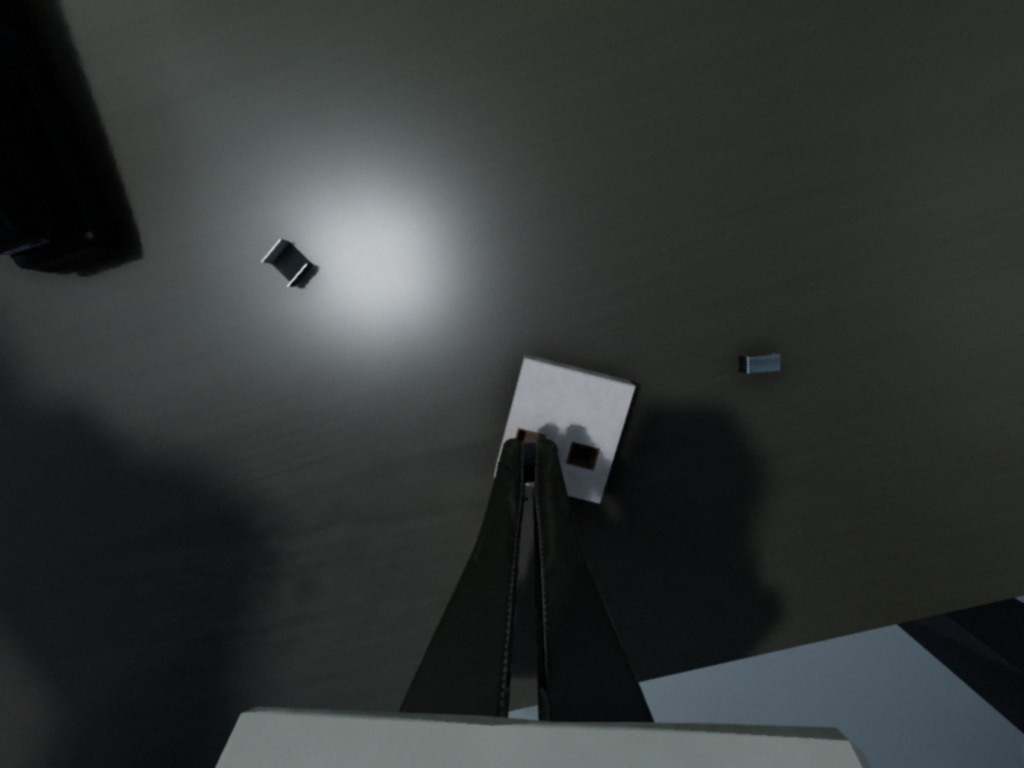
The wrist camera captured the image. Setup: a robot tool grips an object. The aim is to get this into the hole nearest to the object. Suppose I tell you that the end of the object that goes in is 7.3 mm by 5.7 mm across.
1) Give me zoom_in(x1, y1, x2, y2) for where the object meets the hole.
zoom_in(480, 390, 580, 490)
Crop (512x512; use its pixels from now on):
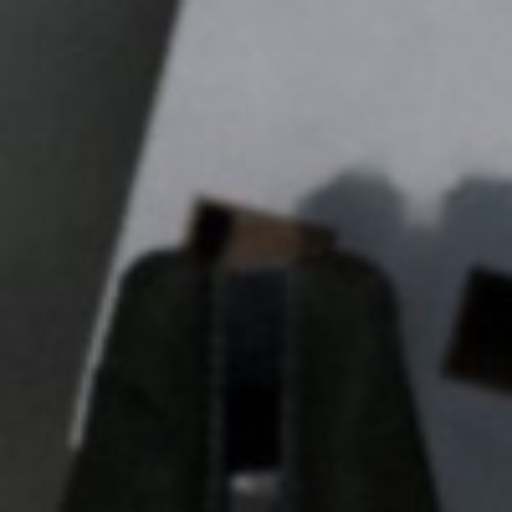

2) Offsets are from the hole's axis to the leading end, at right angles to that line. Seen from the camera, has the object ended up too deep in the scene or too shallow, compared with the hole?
Too shallow

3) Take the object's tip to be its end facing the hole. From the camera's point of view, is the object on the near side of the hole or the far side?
The near side.

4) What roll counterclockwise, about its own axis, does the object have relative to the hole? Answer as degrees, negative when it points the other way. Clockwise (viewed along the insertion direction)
25

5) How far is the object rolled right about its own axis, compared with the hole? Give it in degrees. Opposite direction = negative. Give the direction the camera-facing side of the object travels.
-25

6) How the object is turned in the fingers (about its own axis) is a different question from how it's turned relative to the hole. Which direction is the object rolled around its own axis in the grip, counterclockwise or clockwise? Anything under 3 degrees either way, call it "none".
Counterclockwise

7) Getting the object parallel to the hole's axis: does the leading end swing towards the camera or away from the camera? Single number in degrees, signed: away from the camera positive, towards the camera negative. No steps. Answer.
15

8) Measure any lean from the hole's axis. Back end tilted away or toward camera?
away

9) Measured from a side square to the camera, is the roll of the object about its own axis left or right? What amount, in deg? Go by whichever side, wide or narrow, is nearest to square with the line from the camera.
11 degrees left

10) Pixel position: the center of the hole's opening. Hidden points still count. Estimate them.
[251, 269]

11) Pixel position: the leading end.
[254, 306]

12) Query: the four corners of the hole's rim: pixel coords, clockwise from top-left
[202, 203], [328, 235], [301, 334], [175, 302]

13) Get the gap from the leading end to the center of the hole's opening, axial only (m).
0.0179

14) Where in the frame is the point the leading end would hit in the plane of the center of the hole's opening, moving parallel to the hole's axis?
[253, 221]

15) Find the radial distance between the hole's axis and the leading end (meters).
0.0033
